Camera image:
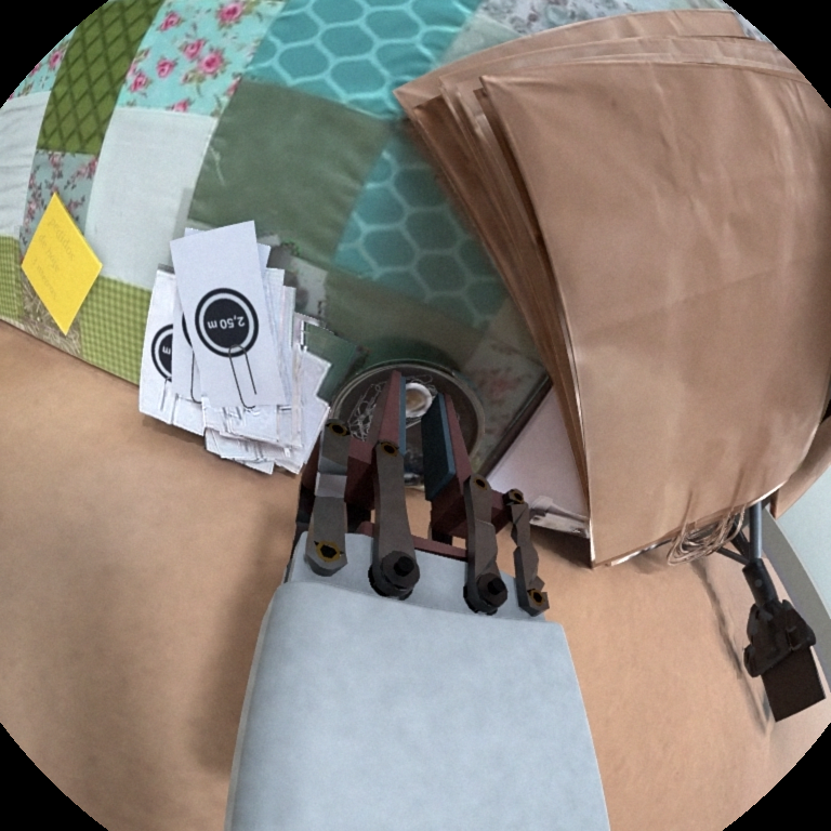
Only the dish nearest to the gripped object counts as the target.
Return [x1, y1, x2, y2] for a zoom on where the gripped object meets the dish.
[240, 130, 600, 490]
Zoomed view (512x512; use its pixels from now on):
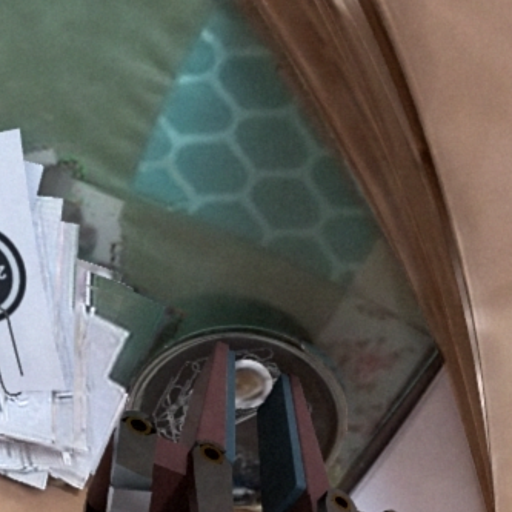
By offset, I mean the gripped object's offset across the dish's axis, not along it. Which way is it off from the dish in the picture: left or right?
Right
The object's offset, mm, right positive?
3 mm
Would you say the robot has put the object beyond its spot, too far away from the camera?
No
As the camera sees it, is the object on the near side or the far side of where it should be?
the near side
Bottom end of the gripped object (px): (244,383)
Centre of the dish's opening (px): (236,431)
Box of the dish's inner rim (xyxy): [130, 335, 342, 505]
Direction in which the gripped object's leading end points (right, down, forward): [-0.02, -0.56, 0.83]
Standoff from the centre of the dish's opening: 3 mm
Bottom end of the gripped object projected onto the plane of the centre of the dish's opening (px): (244,378)
